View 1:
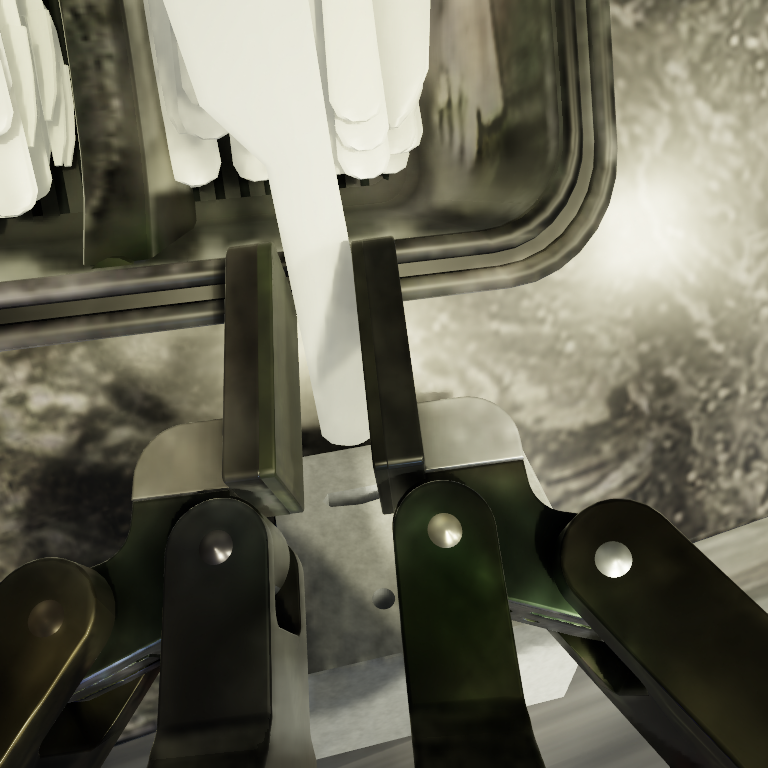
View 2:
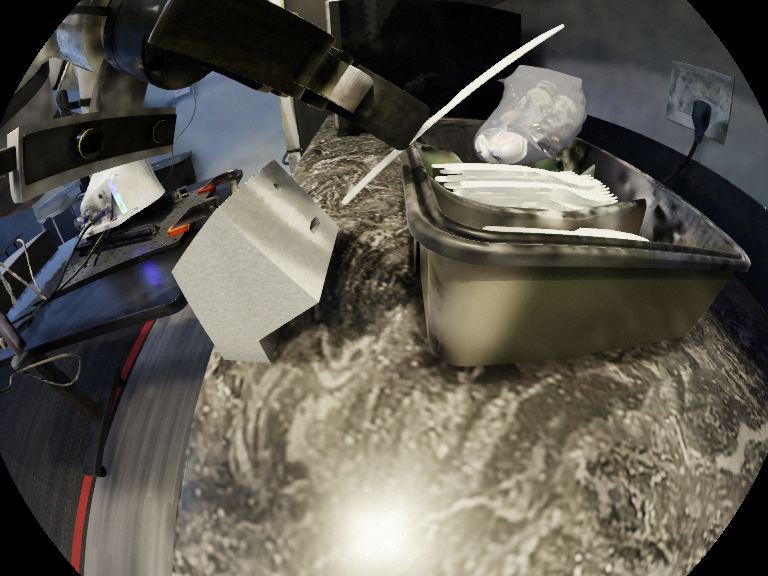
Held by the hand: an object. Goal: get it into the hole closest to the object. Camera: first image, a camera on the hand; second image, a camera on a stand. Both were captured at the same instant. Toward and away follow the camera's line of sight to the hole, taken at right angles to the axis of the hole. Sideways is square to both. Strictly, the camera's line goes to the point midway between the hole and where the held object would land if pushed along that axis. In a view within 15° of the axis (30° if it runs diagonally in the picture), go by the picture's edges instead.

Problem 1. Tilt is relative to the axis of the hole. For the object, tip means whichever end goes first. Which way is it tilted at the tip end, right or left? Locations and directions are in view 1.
right
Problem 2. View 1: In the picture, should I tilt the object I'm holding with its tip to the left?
Yes
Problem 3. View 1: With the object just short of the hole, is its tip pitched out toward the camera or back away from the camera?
Back away from the camera
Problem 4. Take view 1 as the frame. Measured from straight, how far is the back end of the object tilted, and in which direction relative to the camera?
8°, toward the camera
